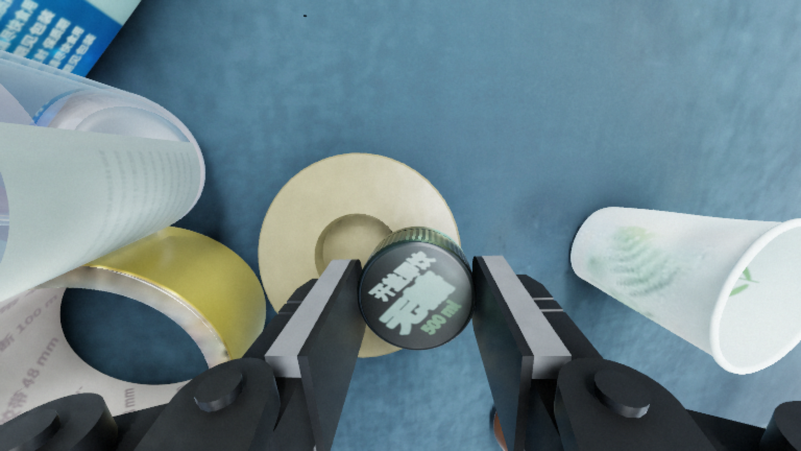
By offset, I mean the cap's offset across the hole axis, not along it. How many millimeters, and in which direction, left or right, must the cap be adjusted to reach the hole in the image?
22.5 mm, left
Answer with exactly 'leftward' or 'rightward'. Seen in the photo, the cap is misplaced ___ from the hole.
rightward
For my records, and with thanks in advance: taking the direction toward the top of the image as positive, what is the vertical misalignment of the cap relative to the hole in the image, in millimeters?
-2.4 mm
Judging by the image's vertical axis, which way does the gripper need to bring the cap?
Up
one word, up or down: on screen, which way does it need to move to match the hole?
up
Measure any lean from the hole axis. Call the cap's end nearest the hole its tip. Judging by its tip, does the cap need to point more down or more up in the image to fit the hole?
down
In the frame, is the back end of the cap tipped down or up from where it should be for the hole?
down
